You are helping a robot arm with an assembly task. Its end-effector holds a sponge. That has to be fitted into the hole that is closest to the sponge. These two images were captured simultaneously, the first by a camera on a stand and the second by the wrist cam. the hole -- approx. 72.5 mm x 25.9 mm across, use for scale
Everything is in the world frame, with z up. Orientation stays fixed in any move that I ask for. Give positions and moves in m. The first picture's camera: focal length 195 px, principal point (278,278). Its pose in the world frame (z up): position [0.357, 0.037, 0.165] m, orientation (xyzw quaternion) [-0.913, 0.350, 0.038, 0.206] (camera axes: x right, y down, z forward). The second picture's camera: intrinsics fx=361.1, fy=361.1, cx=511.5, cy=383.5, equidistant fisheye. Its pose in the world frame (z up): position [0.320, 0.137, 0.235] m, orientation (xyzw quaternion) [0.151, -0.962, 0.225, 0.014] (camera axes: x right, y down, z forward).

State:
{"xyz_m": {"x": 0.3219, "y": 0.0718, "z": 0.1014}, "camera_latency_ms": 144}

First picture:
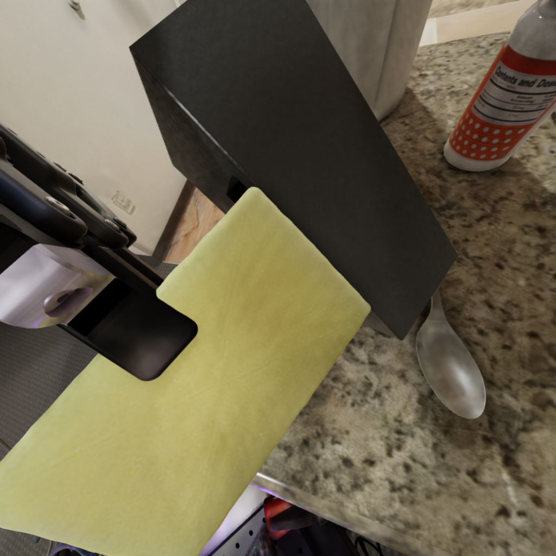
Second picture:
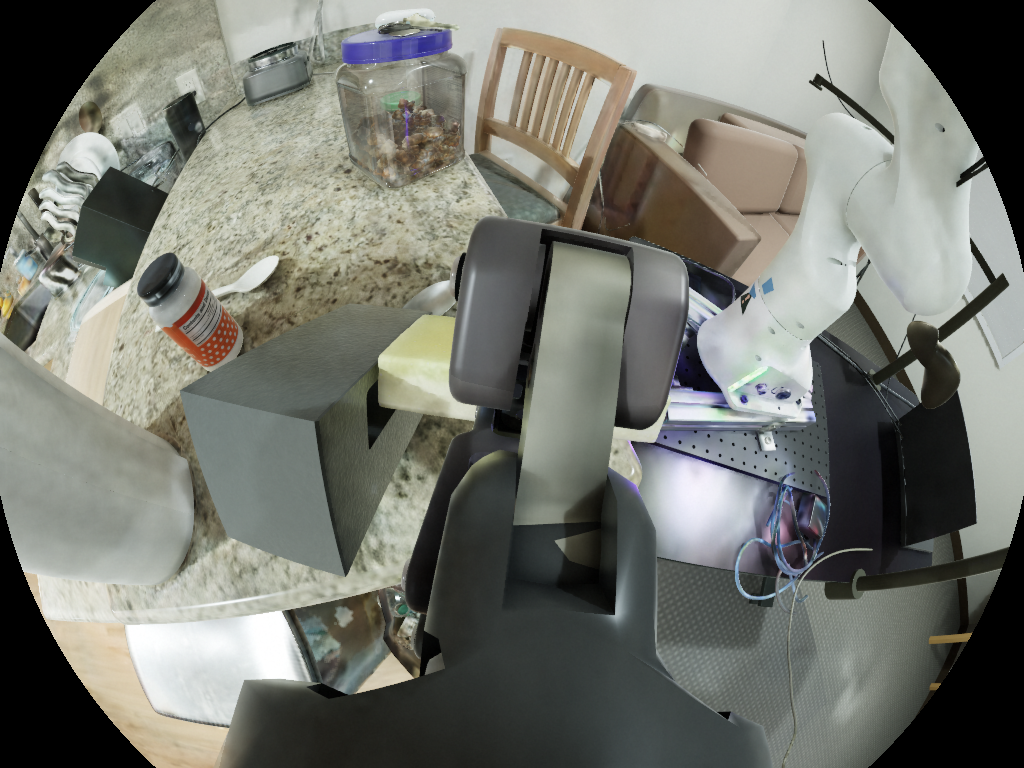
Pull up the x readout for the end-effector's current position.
0.3219 m
